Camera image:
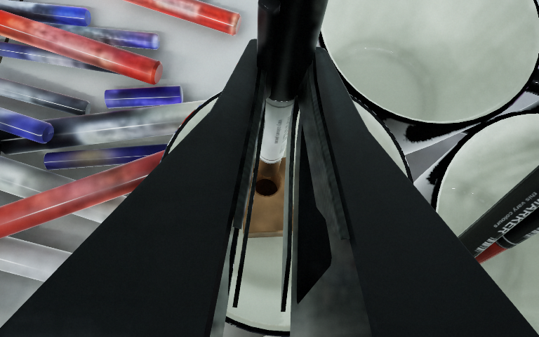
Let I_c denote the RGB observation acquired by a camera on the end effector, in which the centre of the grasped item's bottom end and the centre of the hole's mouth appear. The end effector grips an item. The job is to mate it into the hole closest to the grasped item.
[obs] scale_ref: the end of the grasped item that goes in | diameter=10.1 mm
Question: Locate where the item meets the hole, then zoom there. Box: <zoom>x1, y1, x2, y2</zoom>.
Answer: <zoom>220, 120, 320, 220</zoom>
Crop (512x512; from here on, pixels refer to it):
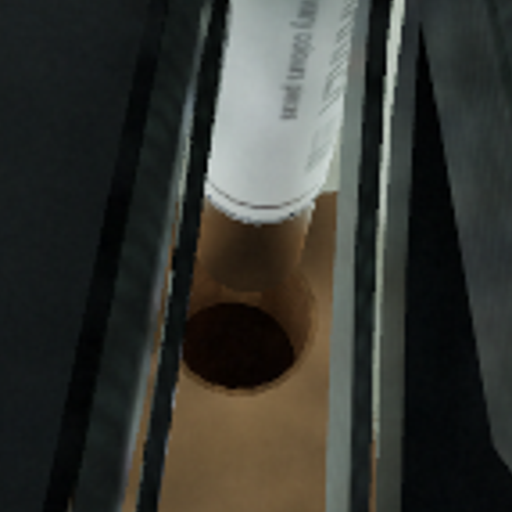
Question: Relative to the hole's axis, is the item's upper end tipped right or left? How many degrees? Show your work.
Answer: Bottom at (249, 240)
50 mm back along its center line: (274, 69)
If it were straight, that would be at (275, 69)
The difference has a component of 0.2 px left
At about 14.16 px/mm, that's 0.2 / 14.16 = 0.0 mm
Its upper end leans asin(0.0 / 50) = 0° that way
Answer: 0 degrees
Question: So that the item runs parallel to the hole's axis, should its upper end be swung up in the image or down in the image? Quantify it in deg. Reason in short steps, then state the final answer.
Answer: Bottom at (249, 240)
50 mm back along its center line: (274, 69)
If it were straight, that would be at (275, 69)
The difference has a component of 0.0 px down in the image
At about 13.58 px/mm, that's 0.0 / 13.58 = 0.0 mm
Its upper end leans asin(0.0 / 50) = 0° that way
Answer: 0 degrees
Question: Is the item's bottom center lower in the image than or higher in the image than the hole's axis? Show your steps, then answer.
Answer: Bottom at (249, 240), hole at (239, 317)
Gap along the axis ≈ 2.7 mm
Pushed straight in, it lands at (247, 247)
Its miss has a component of 70.2 px up in the image
Scale that way ≈ 10.4 px/mm
Offset = 70.2 / 10.4 = 6.8 mm
Answer: higher
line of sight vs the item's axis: 14 degrees
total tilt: 0 degrees
